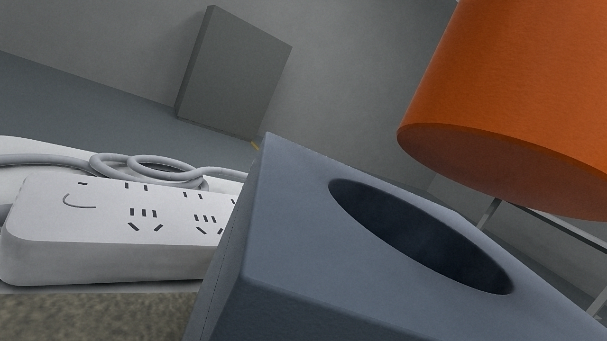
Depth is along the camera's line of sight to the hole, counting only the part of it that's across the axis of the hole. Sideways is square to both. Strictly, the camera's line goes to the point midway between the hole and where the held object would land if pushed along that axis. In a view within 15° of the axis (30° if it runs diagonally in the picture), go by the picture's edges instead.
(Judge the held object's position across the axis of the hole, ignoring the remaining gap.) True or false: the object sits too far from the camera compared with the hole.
False
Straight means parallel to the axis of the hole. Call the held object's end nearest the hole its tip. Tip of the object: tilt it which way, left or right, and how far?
6° to the left
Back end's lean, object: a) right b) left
b
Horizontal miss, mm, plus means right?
9.8 mm
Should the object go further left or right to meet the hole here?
left
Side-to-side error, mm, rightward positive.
9.8 mm
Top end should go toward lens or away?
toward
